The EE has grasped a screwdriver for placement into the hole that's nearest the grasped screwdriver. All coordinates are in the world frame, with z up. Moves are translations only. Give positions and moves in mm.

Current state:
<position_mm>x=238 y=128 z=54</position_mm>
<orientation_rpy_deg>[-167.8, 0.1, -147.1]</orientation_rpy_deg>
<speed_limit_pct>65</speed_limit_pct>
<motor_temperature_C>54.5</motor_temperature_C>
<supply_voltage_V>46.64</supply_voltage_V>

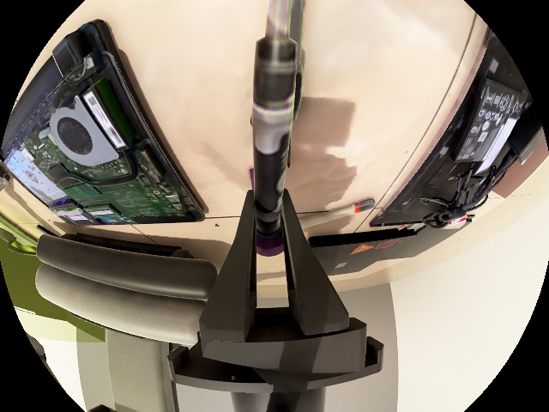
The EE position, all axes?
x=238 y=128 z=54

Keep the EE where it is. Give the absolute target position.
x=238 y=128 z=54
